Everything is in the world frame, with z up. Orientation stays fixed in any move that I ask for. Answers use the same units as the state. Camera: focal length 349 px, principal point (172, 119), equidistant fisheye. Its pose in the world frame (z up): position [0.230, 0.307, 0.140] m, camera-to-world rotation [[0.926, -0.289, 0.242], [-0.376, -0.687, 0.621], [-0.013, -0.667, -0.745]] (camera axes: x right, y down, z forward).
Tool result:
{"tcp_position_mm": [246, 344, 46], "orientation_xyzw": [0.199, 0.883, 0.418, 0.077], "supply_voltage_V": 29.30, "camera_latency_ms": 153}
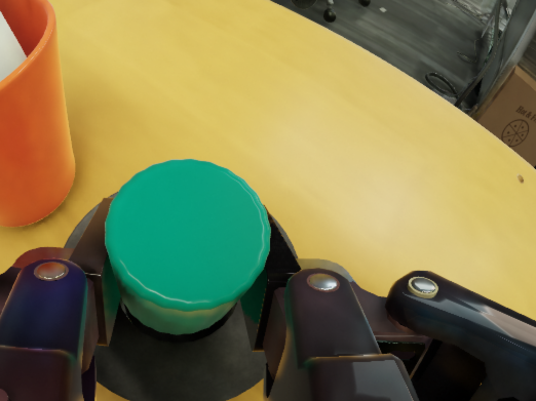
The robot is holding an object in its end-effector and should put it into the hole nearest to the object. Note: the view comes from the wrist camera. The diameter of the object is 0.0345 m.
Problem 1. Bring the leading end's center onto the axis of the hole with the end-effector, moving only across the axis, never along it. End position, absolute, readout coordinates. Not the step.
[246, 344, 46]
